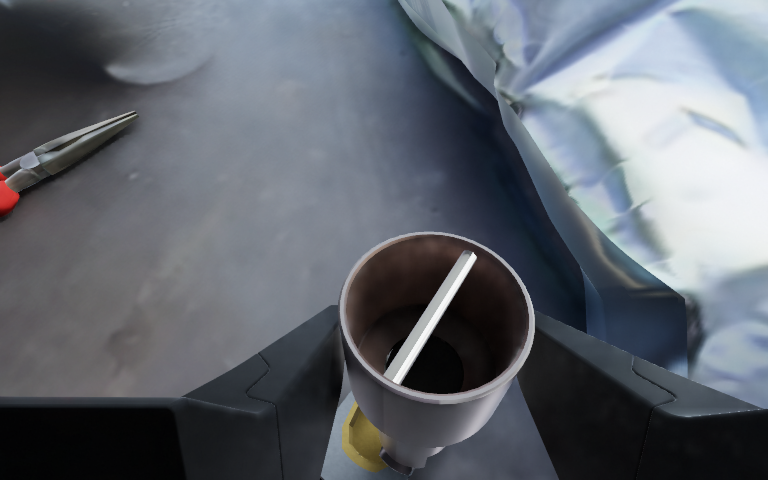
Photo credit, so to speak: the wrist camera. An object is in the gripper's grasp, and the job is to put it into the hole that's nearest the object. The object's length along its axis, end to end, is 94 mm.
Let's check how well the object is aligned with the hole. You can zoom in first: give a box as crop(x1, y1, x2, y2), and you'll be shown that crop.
crop(280, 230, 530, 480)
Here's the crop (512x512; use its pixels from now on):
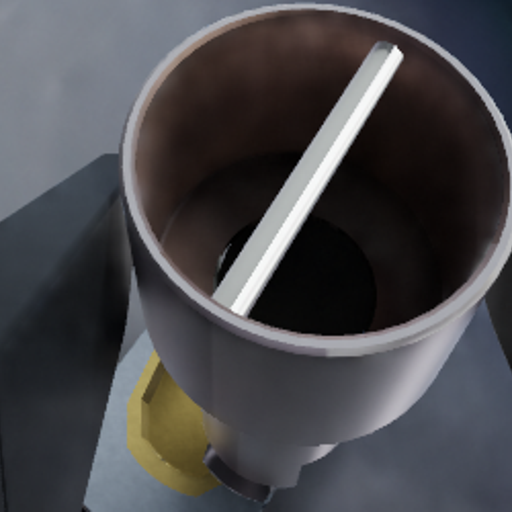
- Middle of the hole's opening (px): x=213, y=380
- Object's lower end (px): x=274, y=407
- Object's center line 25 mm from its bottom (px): x=281, y=364
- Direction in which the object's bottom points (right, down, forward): [0.01, 0.64, 0.77]
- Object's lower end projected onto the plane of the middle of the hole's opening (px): x=273, y=409
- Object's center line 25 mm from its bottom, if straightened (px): x=276, y=391
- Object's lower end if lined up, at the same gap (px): x=212, y=377
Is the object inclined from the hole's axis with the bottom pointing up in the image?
No
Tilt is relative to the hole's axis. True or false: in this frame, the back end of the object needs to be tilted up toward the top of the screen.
False
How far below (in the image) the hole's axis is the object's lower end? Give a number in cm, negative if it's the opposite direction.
0.5
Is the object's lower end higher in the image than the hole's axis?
No
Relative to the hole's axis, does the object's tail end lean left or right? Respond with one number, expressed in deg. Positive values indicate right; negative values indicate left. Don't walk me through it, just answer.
2
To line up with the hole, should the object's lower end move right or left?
Left
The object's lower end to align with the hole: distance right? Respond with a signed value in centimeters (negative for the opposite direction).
-1.2
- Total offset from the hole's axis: 1.3 cm
